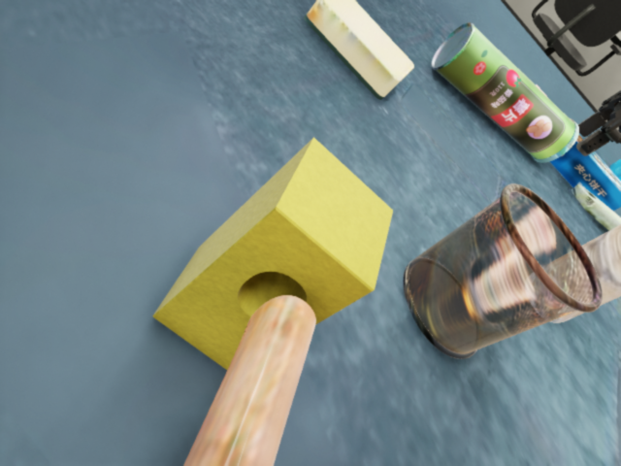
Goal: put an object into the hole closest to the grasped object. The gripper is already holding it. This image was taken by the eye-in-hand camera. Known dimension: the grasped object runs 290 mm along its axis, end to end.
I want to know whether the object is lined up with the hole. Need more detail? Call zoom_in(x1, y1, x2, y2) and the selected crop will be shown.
zoom_in(130, 176, 420, 466)
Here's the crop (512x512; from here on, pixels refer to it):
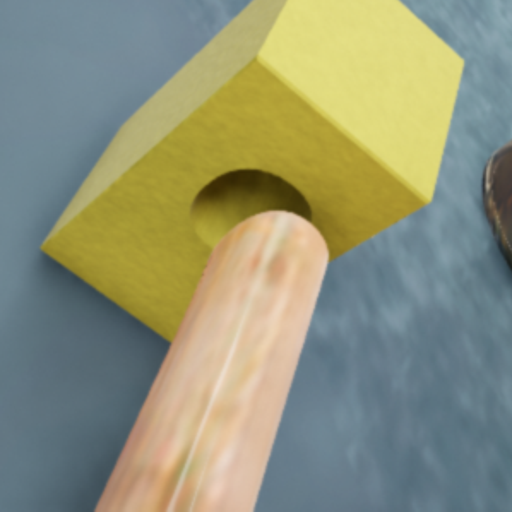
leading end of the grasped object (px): (268, 258)
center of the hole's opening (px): (249, 217)
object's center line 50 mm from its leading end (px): (198, 446)
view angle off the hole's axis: 50 degrees
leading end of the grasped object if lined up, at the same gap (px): (230, 259)
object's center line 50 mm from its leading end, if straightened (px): (178, 479)
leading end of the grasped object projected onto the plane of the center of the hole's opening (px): (285, 215)
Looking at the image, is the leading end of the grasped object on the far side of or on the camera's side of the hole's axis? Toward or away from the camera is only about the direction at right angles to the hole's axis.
camera's side
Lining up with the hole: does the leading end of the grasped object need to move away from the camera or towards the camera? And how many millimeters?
away, 6 mm
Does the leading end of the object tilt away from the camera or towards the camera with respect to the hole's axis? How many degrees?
away, 13 degrees
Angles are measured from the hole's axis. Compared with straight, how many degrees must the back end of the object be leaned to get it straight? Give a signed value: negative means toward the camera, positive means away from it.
+13°
